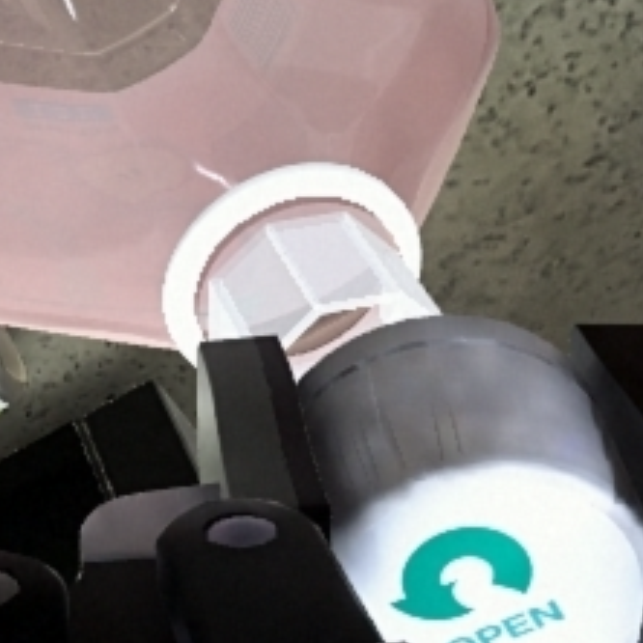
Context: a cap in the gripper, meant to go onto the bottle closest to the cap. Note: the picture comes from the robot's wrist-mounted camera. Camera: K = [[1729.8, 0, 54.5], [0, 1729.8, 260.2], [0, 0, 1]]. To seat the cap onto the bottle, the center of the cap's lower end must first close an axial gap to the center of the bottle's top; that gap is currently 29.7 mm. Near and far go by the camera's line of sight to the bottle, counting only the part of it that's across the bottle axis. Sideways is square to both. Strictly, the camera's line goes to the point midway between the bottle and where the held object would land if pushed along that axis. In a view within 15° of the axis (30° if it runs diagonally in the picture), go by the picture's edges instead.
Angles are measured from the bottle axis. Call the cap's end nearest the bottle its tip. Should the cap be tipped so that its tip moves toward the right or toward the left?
Its tip should move toward the left.

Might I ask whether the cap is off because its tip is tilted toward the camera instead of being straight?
No

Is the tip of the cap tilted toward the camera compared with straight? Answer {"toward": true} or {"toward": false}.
{"toward": false}

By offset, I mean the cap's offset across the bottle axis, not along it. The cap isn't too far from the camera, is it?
No, it isn't.

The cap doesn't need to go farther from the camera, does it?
Yes, it does.
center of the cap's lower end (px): (432, 454)
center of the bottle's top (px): (353, 383)
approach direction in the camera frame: [-0.23, -0.53, 0.81]
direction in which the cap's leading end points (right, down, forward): [0.01, -0.51, 0.86]
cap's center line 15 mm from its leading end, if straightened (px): (503, 561)
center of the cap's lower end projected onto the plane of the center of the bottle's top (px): (320, 282)
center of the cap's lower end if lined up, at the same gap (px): (465, 559)
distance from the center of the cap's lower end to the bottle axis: 15 mm
